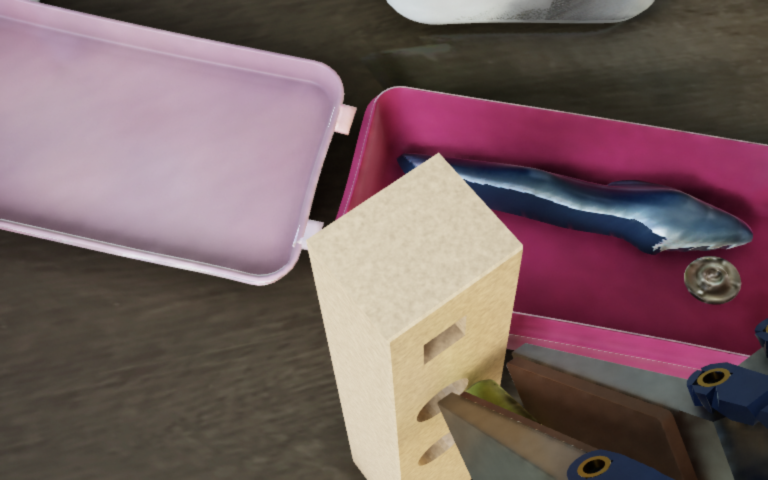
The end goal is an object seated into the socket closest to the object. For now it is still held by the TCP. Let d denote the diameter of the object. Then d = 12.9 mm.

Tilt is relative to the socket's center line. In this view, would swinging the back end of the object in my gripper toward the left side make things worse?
No
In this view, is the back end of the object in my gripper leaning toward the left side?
No
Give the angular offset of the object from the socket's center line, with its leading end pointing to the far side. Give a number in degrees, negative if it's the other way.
15
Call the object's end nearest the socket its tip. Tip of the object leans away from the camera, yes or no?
Yes
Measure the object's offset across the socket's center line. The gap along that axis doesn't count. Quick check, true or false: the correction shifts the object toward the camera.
True
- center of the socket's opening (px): (442, 400)
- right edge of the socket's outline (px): (468, 378)
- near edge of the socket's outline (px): (436, 393)
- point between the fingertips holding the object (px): (506, 414)
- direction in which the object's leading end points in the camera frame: [-0.58, -0.53, 0.61]
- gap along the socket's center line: 2 mm
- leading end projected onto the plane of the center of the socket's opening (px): (468, 391)
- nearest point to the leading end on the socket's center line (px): (448, 407)
